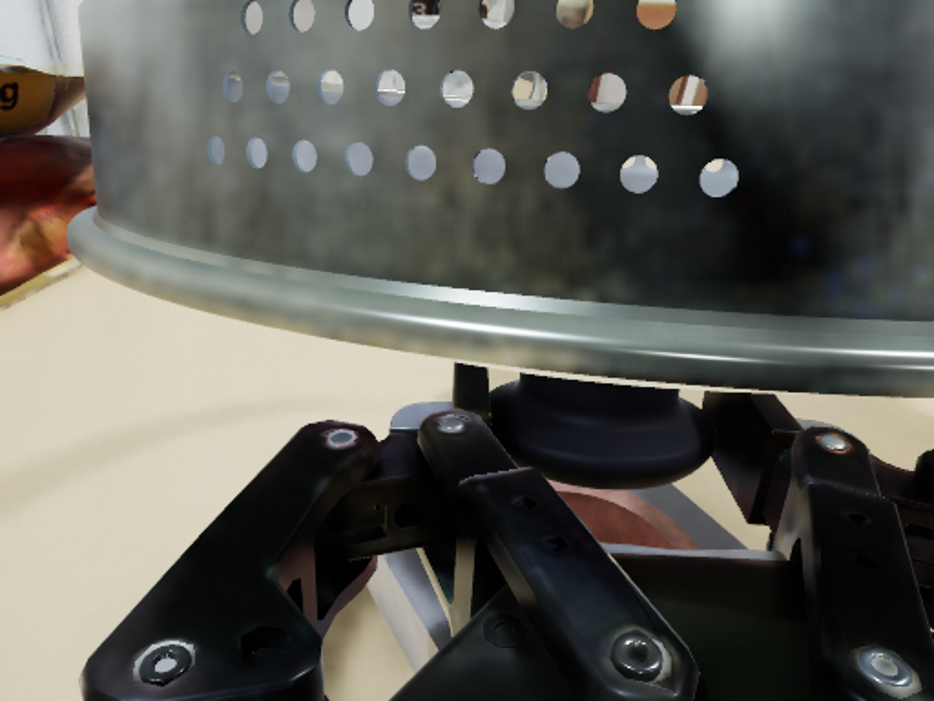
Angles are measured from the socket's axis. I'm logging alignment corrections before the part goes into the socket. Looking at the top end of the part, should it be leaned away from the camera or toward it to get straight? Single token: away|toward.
toward
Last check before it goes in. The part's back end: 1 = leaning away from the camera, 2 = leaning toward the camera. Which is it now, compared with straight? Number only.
1
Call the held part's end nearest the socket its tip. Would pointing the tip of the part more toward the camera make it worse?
Yes
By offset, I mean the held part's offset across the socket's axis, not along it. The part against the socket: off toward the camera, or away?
away
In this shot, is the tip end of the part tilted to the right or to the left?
It's tilted to the right.
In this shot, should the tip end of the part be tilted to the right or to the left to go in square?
It should be tilted to the left.
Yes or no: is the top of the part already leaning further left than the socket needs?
yes
